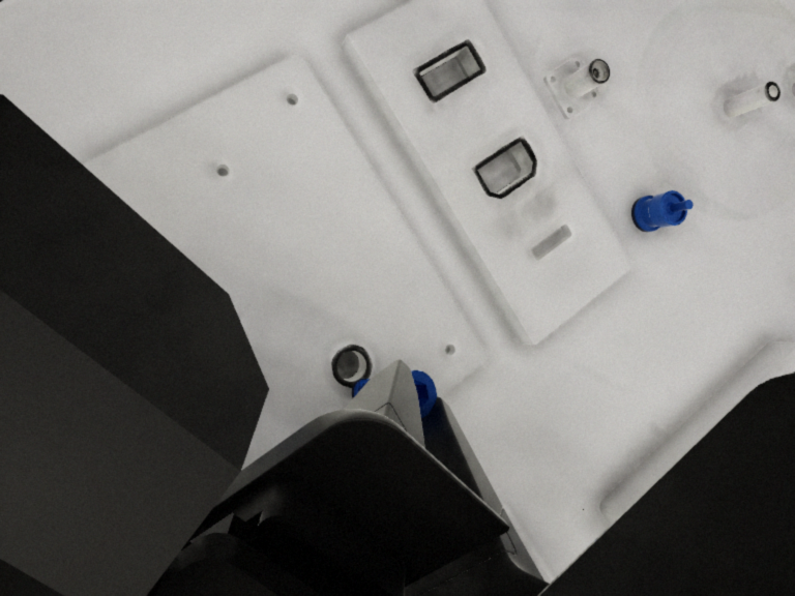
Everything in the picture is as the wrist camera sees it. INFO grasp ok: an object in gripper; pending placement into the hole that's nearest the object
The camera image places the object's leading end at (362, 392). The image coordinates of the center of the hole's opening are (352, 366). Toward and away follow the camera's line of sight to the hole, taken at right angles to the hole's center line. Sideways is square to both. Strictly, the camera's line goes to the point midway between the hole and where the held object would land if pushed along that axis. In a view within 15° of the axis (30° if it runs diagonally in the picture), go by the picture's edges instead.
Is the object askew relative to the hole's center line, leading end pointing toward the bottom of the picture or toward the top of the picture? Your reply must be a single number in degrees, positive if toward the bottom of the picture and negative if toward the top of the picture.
9.7
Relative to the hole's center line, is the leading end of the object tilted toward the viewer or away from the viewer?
toward
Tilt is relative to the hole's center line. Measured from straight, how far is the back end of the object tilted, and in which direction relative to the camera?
12.0°, away from the camera
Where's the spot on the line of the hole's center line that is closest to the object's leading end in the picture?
(356, 367)
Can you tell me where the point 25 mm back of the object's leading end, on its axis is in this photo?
(411, 394)
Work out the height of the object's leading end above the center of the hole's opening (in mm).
5 mm
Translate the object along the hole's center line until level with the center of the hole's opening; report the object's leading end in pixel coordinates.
(358, 390)
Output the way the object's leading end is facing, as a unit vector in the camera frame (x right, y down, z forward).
[-0.55, 0.11, 0.83]
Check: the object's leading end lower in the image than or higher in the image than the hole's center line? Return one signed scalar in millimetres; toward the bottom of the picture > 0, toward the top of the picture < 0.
6
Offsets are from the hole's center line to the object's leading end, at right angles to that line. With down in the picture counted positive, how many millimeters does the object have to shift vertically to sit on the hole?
-6 mm
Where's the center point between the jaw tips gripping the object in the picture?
(403, 389)
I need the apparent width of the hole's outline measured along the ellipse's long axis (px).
31 px
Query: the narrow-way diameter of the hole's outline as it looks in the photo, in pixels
29 px
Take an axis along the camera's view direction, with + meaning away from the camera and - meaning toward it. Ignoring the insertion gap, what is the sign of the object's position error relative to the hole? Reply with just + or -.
+
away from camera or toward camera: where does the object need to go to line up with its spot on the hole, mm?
toward camera, 5 mm
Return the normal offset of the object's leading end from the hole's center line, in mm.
8 mm
